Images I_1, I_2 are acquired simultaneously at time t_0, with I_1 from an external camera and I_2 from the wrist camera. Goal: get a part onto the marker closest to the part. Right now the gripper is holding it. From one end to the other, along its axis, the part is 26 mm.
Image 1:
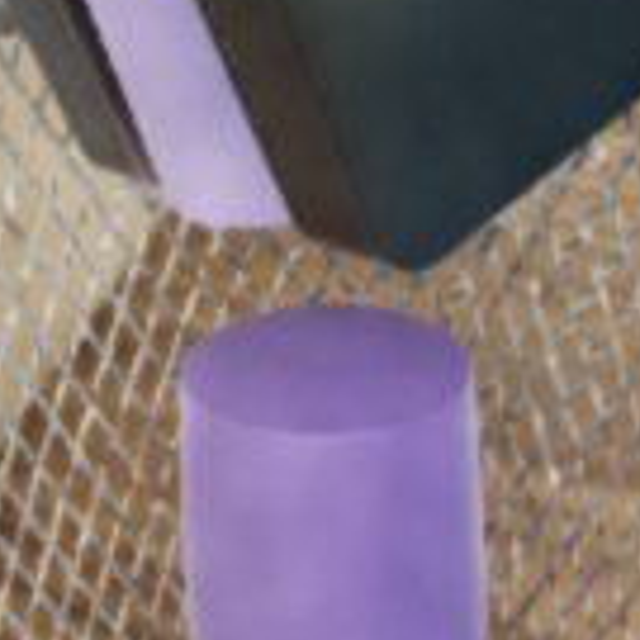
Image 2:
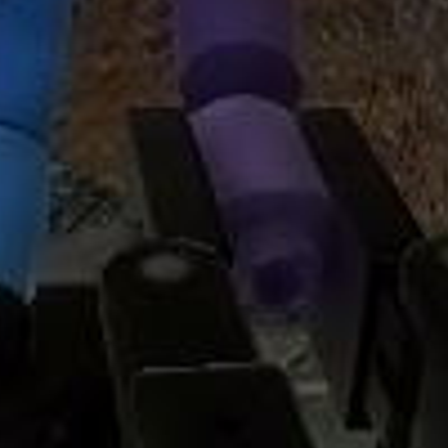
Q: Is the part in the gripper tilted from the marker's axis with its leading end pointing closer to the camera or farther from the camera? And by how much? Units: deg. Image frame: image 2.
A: 10° farther
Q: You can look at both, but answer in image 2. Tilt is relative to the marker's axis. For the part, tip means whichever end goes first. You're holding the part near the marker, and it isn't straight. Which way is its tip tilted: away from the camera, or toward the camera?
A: away
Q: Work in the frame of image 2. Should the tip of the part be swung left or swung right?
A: It should be swung right.
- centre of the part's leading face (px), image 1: (321, 159)
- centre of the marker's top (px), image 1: (325, 362)
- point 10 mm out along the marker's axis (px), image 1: (321, 182)
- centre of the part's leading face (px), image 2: (237, 149)
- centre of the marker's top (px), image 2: (240, 89)
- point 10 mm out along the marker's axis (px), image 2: (241, 143)
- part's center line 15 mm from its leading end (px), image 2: (260, 222)
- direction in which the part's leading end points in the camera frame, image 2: [-0.03, -0.50, 0.86]
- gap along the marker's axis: 11.4 mm
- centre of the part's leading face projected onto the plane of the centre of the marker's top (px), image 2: (236, 87)
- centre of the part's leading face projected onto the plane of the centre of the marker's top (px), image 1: (326, 368)
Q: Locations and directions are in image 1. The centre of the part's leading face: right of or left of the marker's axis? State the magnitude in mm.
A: 0.0 mm
